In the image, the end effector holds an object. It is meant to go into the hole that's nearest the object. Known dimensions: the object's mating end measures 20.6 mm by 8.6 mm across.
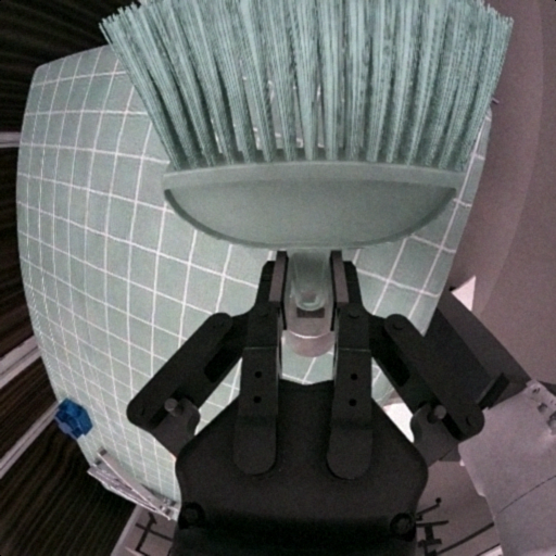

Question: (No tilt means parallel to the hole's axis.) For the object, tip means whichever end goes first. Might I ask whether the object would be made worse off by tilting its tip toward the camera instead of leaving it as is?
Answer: No
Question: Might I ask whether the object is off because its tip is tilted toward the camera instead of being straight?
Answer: No
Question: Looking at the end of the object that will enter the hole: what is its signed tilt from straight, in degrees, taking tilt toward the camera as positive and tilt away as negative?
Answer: -14.7°
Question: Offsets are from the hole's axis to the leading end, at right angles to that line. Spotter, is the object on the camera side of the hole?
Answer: No
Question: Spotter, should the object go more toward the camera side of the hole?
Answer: Yes
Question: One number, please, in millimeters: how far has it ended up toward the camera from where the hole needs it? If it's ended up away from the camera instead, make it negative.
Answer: -3.5 mm
